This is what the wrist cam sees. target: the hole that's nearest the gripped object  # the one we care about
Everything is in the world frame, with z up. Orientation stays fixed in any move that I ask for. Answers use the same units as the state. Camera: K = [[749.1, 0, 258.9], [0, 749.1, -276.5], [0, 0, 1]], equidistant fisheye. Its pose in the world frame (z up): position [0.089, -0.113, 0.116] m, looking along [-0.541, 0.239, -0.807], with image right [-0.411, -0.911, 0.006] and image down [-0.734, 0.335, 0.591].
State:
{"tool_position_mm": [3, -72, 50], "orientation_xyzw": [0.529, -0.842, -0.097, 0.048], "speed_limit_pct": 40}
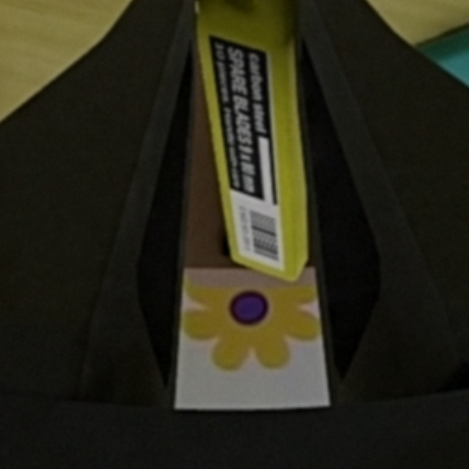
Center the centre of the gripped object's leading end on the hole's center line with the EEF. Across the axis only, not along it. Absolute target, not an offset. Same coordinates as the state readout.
[5, -68, 43]

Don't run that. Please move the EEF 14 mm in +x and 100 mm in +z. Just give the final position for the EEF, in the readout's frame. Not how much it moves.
[17, -72, 150]
